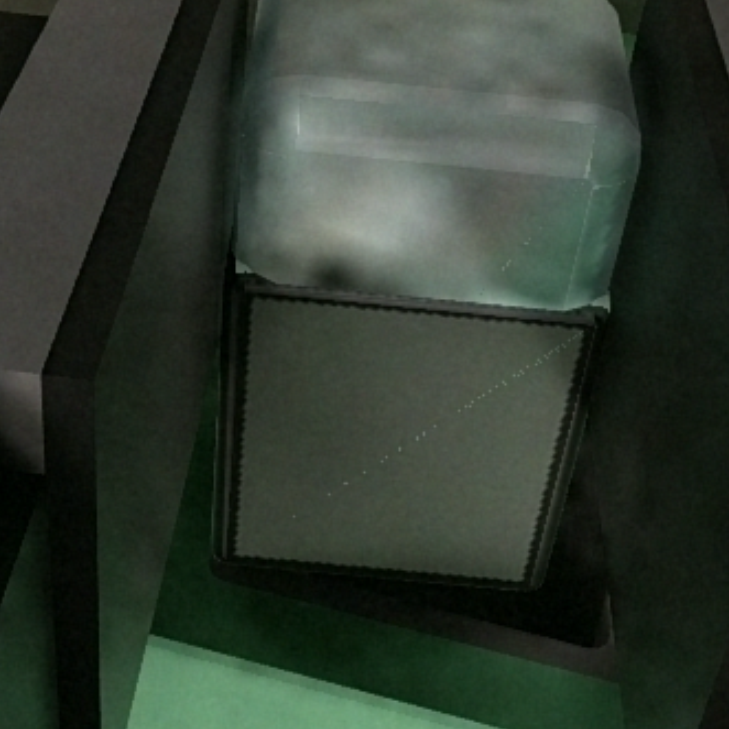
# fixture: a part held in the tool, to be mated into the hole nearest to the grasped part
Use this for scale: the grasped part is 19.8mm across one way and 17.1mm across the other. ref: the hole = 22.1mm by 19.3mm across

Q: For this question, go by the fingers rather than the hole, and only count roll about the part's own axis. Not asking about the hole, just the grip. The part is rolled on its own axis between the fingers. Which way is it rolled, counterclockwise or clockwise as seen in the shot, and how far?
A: Counterclockwise, 2°
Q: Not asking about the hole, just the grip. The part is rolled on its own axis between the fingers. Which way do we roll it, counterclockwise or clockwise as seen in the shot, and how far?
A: Clockwise, 2°
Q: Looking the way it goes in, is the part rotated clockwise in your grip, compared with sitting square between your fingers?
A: No
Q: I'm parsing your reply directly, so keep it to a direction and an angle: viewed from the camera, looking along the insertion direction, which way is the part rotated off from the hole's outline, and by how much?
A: counterclockwise 13°
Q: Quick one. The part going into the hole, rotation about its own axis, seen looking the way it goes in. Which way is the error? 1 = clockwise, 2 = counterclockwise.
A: 2
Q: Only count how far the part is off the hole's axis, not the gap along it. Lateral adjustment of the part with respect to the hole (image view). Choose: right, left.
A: Right
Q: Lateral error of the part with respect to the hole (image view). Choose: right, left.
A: Left
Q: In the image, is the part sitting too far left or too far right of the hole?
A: Left
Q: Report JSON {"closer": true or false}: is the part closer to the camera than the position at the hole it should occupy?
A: {"closer": true}
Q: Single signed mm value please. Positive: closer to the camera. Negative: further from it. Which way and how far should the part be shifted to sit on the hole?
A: -2.0
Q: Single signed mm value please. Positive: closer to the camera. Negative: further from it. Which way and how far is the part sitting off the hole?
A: 2.0
